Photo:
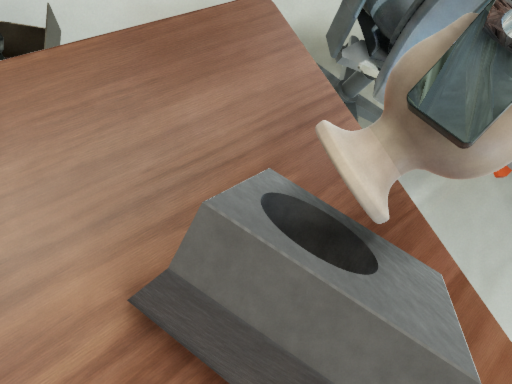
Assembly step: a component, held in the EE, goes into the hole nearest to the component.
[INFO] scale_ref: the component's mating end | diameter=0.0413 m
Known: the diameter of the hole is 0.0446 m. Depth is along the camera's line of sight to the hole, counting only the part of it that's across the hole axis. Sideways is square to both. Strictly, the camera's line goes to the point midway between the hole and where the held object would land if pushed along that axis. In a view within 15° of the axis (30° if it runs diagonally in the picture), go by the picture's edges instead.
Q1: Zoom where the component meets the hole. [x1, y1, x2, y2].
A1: [220, 40, 500, 320]
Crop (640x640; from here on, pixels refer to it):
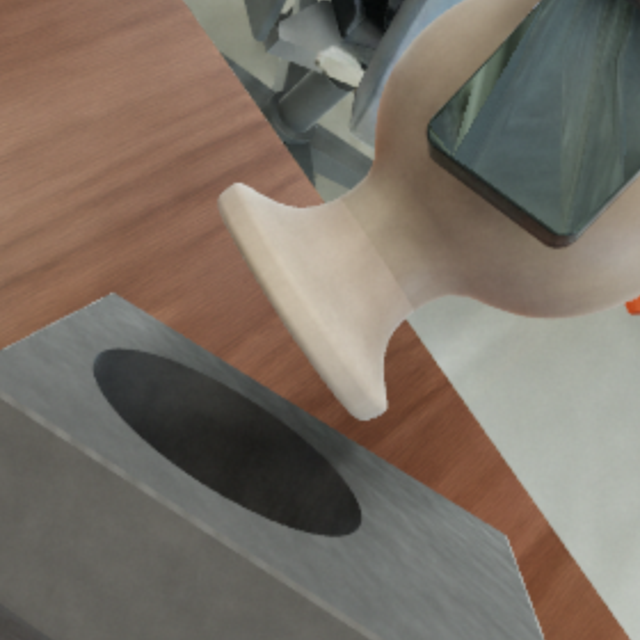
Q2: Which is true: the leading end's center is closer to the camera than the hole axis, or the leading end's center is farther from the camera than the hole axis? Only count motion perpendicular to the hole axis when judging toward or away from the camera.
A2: farther
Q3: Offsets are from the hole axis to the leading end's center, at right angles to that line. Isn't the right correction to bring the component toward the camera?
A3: Yes
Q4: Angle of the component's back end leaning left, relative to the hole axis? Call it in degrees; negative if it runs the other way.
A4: -26
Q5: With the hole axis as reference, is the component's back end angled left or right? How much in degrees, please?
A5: right, 26°
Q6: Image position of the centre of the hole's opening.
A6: (227, 433)
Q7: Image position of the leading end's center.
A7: (287, 309)
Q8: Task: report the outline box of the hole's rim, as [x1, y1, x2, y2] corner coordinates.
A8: [93, 348, 361, 536]
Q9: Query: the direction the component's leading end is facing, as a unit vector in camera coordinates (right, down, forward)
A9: [-0.80, 0.53, 0.28]
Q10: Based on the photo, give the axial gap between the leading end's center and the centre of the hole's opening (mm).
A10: 17.9 mm
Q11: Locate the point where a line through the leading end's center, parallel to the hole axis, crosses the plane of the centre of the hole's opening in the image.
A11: (227, 403)
